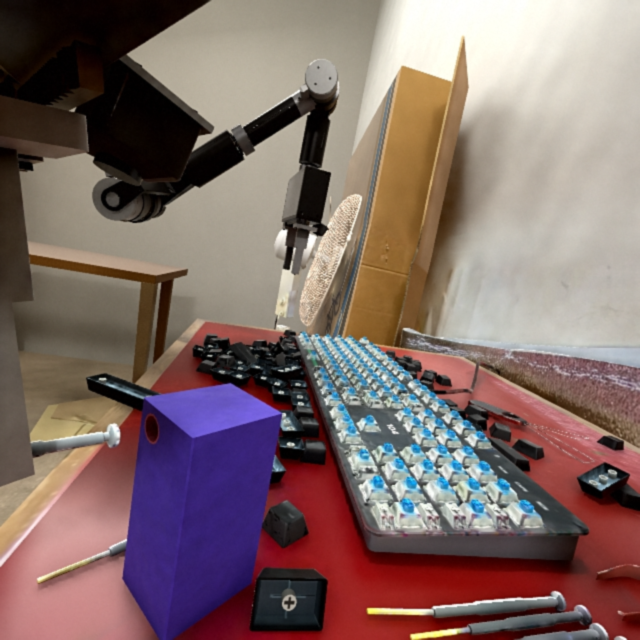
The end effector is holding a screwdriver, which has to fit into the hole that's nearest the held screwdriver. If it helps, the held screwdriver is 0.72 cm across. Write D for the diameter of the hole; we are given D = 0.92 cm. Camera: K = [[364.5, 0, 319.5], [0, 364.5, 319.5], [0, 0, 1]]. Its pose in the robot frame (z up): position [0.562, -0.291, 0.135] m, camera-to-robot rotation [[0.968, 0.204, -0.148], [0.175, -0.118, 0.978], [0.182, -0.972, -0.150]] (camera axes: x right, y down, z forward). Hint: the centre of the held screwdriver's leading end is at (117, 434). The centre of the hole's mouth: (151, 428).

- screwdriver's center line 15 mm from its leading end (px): (60, 444)
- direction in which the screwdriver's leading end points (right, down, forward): [0.66, 0.05, 0.75]
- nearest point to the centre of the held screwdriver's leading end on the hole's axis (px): (113, 437)
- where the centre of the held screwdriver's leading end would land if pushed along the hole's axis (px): (155, 426)
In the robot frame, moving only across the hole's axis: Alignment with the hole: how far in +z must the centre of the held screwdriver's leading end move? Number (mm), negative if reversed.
-2
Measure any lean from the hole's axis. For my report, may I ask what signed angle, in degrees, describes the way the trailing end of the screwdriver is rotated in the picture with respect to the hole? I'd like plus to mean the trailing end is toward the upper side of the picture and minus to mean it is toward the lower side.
+3°
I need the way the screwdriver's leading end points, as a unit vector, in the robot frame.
[0.54, 0.84, -0.04]
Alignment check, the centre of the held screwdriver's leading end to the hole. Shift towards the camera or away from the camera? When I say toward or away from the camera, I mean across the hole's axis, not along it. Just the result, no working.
away
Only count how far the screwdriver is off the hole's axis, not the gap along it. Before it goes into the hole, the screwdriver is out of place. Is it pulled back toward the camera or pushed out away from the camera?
Pulled back
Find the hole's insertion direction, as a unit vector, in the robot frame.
[0.50, 0.87, 0.00]
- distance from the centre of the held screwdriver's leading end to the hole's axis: 3 mm
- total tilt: 3 degrees
